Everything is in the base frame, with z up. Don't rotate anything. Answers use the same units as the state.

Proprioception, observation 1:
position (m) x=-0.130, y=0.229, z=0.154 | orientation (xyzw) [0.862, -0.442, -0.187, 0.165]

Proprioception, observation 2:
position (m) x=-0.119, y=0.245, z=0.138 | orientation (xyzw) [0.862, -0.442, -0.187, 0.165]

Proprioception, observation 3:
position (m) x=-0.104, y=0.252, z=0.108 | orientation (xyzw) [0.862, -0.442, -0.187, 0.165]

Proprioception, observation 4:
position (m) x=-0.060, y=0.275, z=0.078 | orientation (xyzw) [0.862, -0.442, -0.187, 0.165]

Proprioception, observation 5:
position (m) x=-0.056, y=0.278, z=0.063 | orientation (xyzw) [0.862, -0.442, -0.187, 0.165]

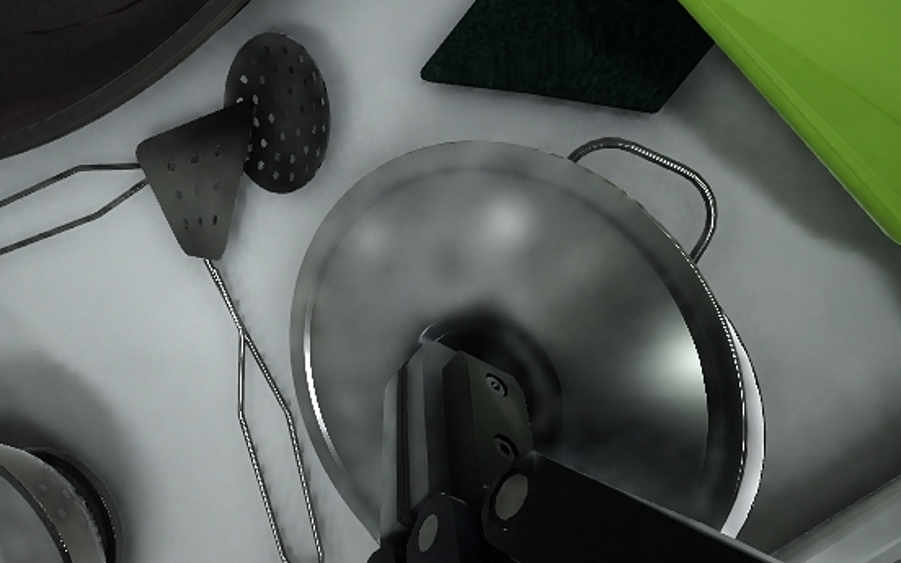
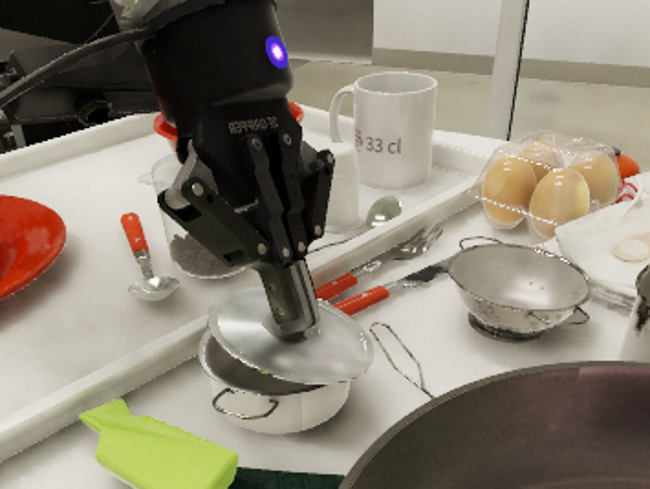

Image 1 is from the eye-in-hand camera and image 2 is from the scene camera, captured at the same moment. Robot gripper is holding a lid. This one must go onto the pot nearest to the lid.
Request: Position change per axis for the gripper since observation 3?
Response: x=0.048, y=0.026, z=-0.045
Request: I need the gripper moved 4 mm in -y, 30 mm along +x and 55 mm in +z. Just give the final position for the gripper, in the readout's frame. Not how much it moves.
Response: x=-0.026, y=0.274, z=0.118
